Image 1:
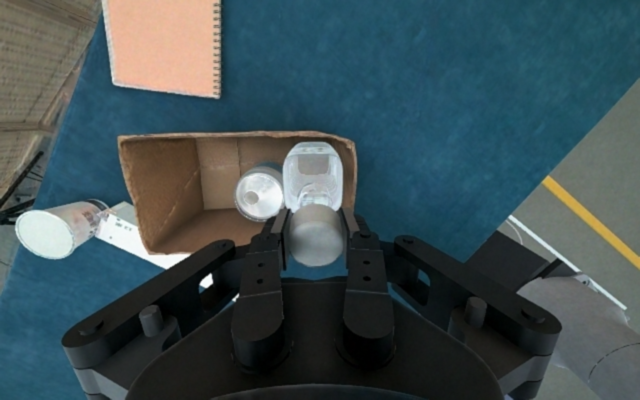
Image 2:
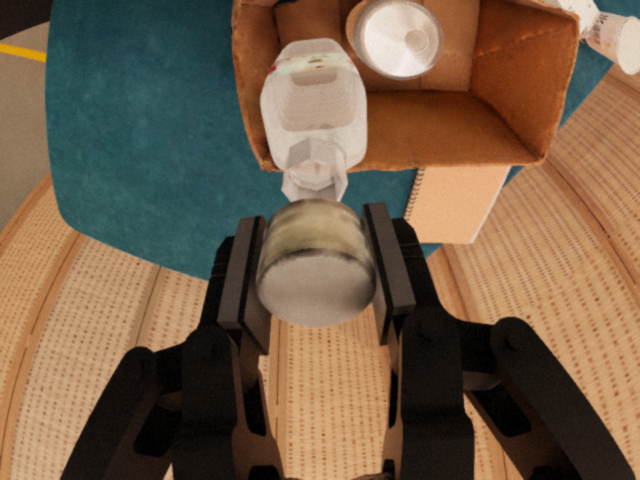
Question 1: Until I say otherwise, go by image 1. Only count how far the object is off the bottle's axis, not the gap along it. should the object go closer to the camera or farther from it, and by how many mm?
closer to the camera, 2.4 mm
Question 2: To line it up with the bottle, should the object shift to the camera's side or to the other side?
the camera's side
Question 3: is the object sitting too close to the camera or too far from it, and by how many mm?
too far from the camera, 2.4 mm
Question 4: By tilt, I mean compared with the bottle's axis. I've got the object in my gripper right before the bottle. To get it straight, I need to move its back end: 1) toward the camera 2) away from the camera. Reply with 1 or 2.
1
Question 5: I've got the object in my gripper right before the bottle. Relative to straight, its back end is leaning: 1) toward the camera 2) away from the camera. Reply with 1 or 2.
2
